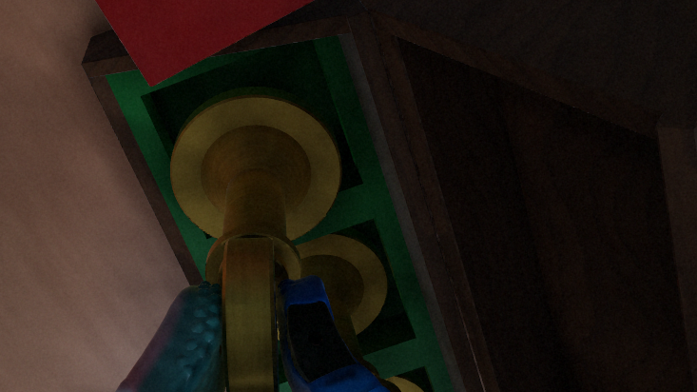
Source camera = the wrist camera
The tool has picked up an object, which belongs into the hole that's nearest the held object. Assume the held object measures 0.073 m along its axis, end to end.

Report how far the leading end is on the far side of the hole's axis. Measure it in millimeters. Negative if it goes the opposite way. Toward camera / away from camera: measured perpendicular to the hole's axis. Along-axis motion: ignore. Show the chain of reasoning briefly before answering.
Leading end at x=256, y=163, hole at x=256, y=141
Gap along the axis ≈ 6.9 mm
Pushed straight in, it lands at x=253, y=151
Its miss has a component of 9.0 px to the far side
Scale that way ≈ 3.64 px/mm
Offset = 9.0 / 3.64 = 2.5 mm
Answer: 2.5

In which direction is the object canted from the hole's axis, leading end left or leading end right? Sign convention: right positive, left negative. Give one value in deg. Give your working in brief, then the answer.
Leading end at x=256, y=163
50 mm back along its center line: x=253, y=289
If it were straight, that would be at x=279, y=289
The difference has a component of 25.4 px left
At about 5.56 px/mm, that's 25.4 / 5.56 = 4.6 mm
Its back end leans asin(4.6 / 50) = 5° that way, so its leading end points right
Answer: 5

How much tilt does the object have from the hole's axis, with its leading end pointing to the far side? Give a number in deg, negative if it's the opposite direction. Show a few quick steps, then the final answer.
Leading end at x=256, y=163
50 mm back along its center line: x=253, y=289
If it were straight, that would be at x=279, y=289
The difference has a component of 4.3 px to the near side
At about 4.55 px/mm, that's 4.3 / 4.55 = 0.9 mm
Its back end leans asin(0.9 / 50) = 1° that way, so its leading end points to the far side
Answer: 1
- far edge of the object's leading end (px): x=269, y=234
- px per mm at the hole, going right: 4.1
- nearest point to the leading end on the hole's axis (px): x=258, y=154
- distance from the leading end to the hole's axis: 2.7 mm
